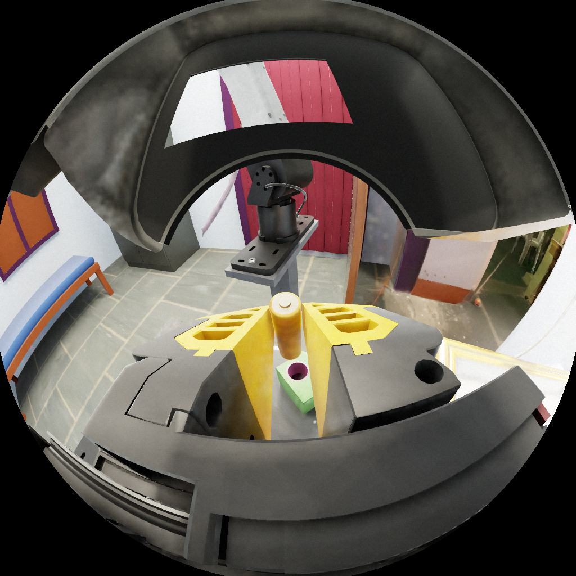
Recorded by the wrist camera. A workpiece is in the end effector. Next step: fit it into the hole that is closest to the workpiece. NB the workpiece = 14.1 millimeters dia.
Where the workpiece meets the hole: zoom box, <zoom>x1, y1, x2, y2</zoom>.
<zoom>230, 270, 370, 410</zoom>
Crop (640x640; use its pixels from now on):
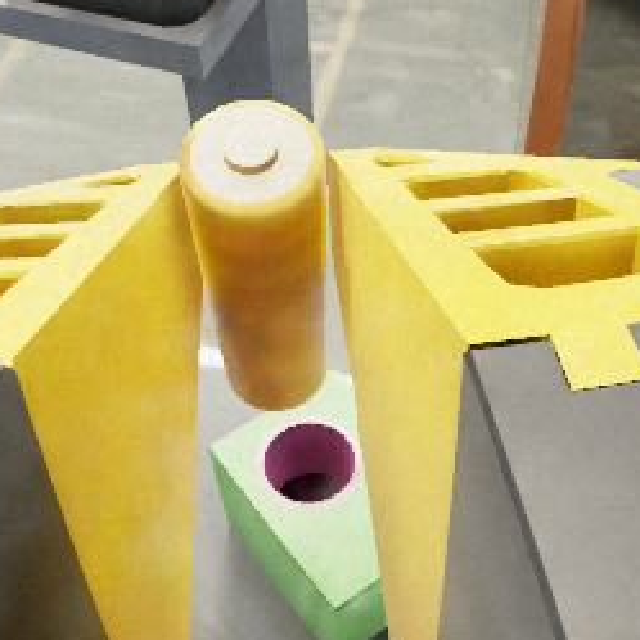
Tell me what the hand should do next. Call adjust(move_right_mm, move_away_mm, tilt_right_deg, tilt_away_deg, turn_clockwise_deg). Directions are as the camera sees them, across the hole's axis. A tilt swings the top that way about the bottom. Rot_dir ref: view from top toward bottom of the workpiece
adjust(3.6, -0.3, 0, 7, 0)
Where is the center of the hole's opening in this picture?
(309, 461)
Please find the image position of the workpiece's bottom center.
(276, 367)
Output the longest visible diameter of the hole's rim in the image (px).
92 px
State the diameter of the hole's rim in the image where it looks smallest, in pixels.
80 px
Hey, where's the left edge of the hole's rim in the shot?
(263, 466)
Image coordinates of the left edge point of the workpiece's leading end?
(226, 371)
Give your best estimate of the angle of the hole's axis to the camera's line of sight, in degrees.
26°
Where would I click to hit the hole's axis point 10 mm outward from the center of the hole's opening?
(307, 434)
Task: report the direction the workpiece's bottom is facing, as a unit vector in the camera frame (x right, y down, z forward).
[0.06, 0.67, 0.74]
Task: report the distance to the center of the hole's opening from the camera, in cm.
15.7 cm
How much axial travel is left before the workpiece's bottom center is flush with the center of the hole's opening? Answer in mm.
30.5 mm
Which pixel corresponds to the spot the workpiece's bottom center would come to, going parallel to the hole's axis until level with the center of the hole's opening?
(287, 462)
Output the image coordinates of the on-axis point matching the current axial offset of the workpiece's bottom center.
(302, 366)
